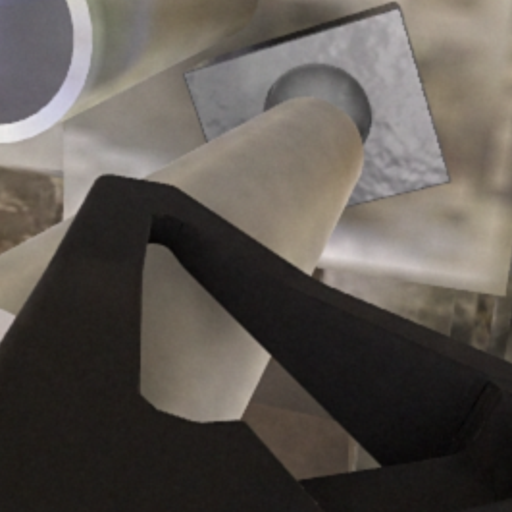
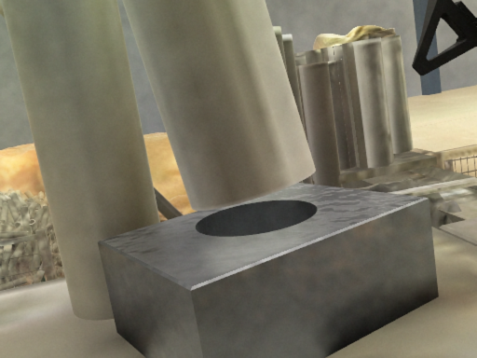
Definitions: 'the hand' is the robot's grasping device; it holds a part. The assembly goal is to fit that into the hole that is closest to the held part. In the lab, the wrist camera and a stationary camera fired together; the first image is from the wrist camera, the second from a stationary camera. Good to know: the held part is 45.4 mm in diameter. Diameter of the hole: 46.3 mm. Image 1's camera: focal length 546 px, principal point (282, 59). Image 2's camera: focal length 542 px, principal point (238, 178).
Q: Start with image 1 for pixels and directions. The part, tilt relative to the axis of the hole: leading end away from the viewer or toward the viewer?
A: away
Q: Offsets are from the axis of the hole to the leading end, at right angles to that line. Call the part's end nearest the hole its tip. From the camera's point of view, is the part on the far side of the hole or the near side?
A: The far side
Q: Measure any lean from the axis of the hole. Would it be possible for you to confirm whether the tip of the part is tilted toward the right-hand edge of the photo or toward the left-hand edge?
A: It is tilted toward the right-hand edge.
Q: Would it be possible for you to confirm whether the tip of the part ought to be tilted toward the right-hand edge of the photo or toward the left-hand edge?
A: It ought to be tilted toward the left-hand edge.
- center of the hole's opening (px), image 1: (316, 116)
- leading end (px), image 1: (307, 152)
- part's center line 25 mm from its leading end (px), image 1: (292, 168)
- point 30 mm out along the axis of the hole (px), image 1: (309, 138)
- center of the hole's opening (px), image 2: (255, 216)
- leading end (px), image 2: (253, 188)
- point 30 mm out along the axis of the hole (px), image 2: (243, 138)
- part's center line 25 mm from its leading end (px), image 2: (231, 120)
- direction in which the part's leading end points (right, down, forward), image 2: [0.30, 0.95, 0.12]
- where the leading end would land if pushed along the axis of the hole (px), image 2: (259, 224)
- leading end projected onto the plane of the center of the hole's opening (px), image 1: (311, 142)
